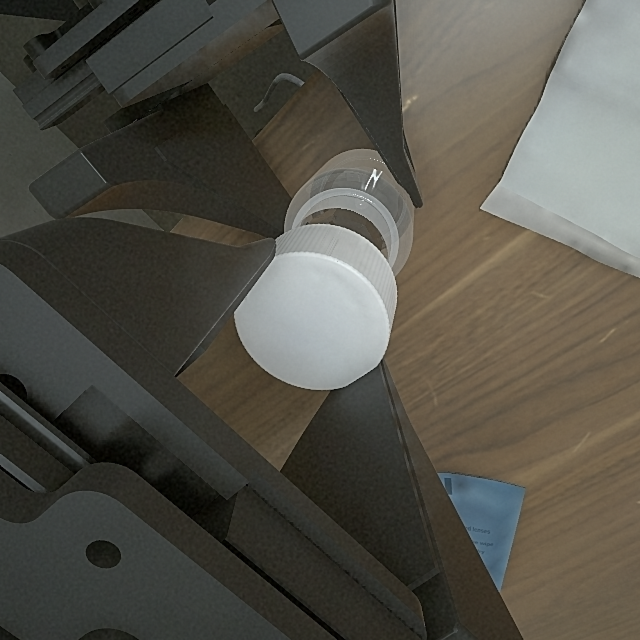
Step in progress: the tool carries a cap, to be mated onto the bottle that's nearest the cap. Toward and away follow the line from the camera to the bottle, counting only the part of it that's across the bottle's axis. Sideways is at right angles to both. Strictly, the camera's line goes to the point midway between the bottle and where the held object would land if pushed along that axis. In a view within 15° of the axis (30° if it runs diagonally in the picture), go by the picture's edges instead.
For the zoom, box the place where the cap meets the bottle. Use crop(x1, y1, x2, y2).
crop(170, 110, 450, 390)
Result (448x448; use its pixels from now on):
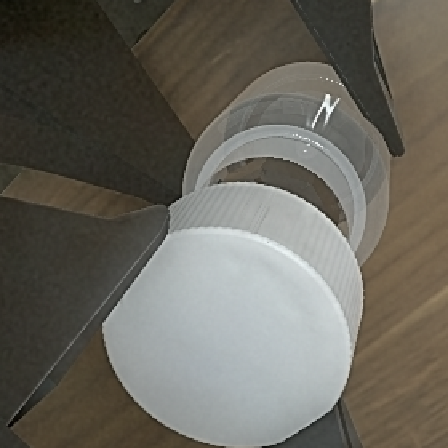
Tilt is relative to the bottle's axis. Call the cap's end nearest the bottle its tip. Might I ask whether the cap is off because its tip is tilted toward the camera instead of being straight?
Yes
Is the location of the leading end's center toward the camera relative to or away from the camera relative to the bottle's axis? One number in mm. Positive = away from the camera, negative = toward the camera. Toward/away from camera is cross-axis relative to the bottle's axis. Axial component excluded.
-1.9
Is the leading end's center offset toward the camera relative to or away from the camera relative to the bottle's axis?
Toward
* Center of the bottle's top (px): (268, 234)
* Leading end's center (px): (248, 291)
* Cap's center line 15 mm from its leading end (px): (227, 337)
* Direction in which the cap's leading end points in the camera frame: [0.21, -0.50, 0.84]
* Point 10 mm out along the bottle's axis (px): (261, 252)
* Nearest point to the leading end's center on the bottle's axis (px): (240, 299)
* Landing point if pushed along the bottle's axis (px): (274, 227)
